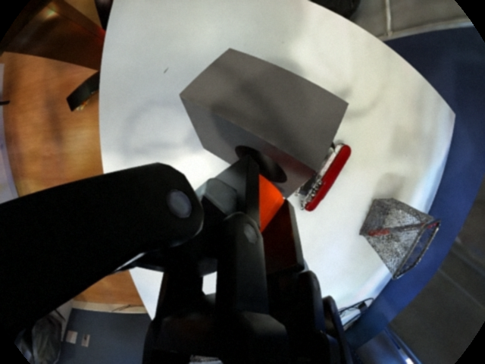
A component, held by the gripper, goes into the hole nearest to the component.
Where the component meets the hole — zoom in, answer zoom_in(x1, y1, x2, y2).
zoom_in(210, 110, 330, 230)
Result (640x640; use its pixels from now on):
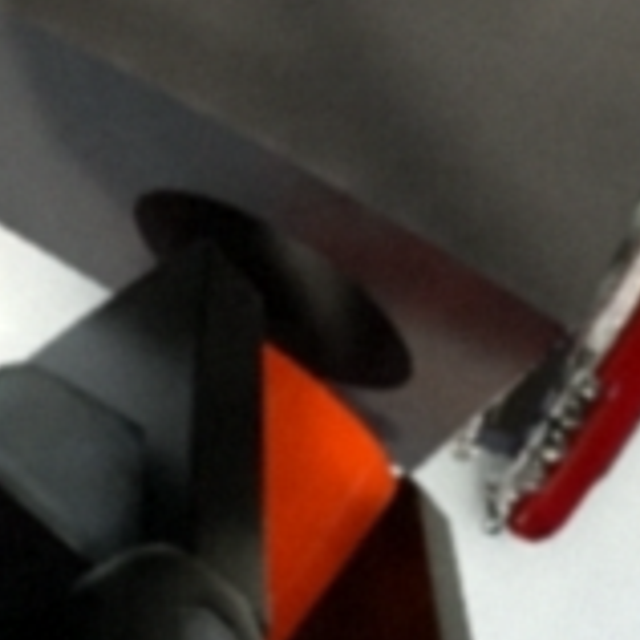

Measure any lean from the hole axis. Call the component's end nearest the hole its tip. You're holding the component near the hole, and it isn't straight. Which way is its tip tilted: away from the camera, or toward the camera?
away

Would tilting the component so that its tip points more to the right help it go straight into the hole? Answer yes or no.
no

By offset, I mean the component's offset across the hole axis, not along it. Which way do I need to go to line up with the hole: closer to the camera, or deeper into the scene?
Closer to the camera.

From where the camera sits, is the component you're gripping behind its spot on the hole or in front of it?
Behind

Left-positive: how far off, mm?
-5.5 mm

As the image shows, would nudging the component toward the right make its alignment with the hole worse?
Yes
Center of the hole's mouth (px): (269, 296)
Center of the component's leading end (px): (272, 405)
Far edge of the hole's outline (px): (247, 337)
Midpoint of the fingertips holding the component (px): (238, 442)
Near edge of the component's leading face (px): (303, 367)
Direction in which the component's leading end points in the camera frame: [0.61, -0.76, 0.24]
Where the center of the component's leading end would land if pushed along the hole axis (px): (308, 348)
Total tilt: 5 degrees
